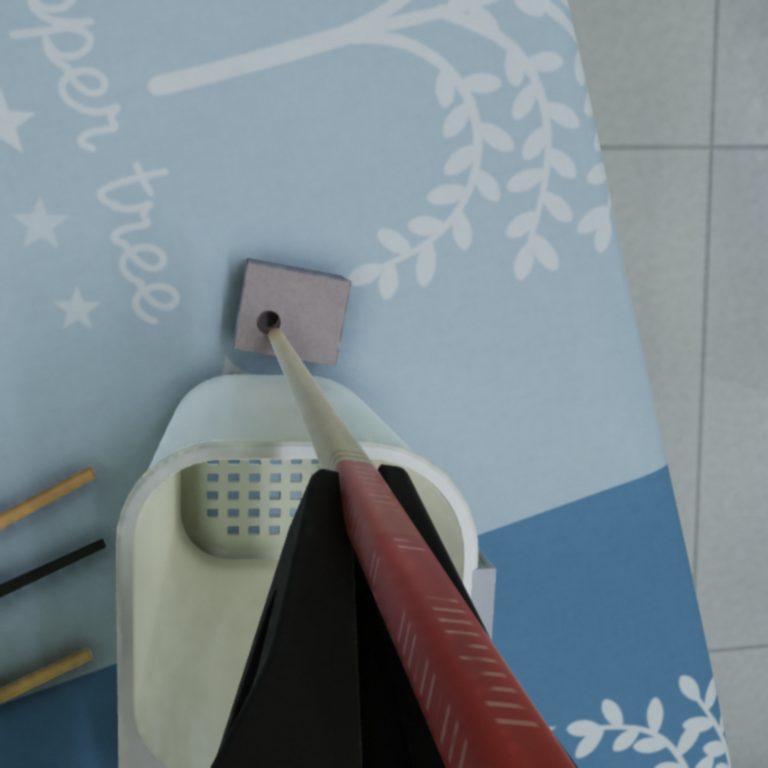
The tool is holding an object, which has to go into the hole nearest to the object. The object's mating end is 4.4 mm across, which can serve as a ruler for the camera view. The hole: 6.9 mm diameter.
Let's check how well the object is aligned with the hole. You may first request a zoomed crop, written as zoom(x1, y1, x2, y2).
zoom(230, 260, 330, 360)
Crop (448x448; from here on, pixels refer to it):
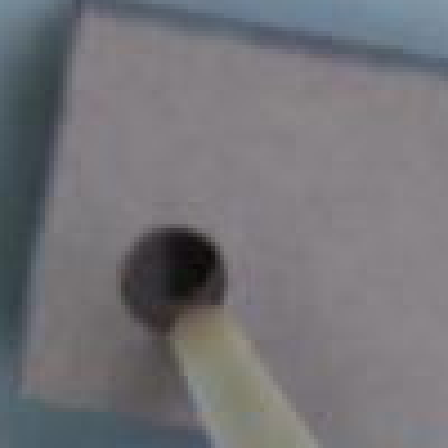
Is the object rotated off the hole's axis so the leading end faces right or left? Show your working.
Leading end at (204, 336)
30 mm back along its center line: (238, 401)
If it were straight, that would be at (223, 400)
The difference has a component of 15.2 px right
At about 17.63 px/mm, that's 15.2 / 17.63 = 0.9 mm
Its rear end leans asin(0.9 / 30) = 2° that way, so its leading end points left
Answer: left
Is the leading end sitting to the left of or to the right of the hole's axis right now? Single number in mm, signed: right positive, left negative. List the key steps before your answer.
Leading end at (204, 336), hole at (173, 280)
Gap along the axis ≈ 2.4 mm
Pushed straight in, it lands at (202, 332)
Its miss has a component of 28.3 px right
Scale that way ≈ 15.61 px/mm
Offset = 28.3 / 15.61 = 1.8 mm
Answer: 1.8
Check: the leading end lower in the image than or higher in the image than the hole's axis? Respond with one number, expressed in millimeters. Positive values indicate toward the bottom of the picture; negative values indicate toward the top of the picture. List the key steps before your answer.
Leading end at (204, 336), hole at (173, 280)
Gap along the axis ≈ 2.4 mm
Pushed straight in, it lands at (202, 332)
Its miss has a component of 52.2 px toward the bottom of the picture
Scale that way ≈ 15.43 px/mm
Offset = 52.2 / 15.43 = 3.4 mm
Answer: 3.4
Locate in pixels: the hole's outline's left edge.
(119, 281)
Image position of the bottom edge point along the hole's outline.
(174, 333)
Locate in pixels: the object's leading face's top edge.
(203, 303)
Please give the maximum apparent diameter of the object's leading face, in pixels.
66 px
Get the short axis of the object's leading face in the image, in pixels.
65 px
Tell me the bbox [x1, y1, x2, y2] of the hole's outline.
[119, 227, 226, 333]
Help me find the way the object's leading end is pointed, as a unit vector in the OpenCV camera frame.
[-0.18, -0.17, 0.97]
